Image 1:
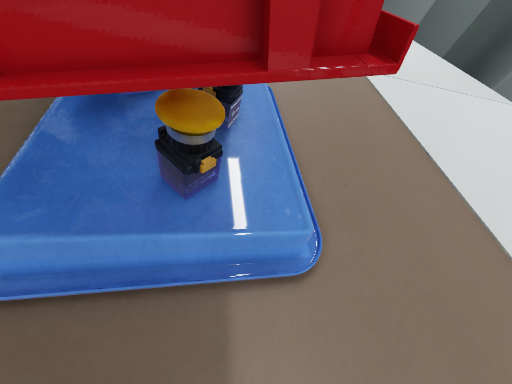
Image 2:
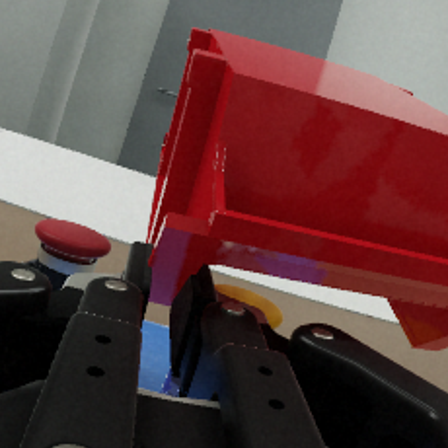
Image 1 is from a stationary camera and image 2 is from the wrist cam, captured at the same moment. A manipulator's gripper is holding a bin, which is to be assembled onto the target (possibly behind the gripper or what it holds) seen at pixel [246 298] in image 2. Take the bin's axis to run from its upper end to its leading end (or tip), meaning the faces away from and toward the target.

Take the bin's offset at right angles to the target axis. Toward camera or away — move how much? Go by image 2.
3.3 mm away from the camera.
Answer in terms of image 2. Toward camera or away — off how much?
3.3 mm toward the camera.
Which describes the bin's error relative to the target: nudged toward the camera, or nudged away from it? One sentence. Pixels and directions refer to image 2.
It's nudged toward the camera.
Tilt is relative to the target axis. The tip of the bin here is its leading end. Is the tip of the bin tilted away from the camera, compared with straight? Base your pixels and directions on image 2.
Yes
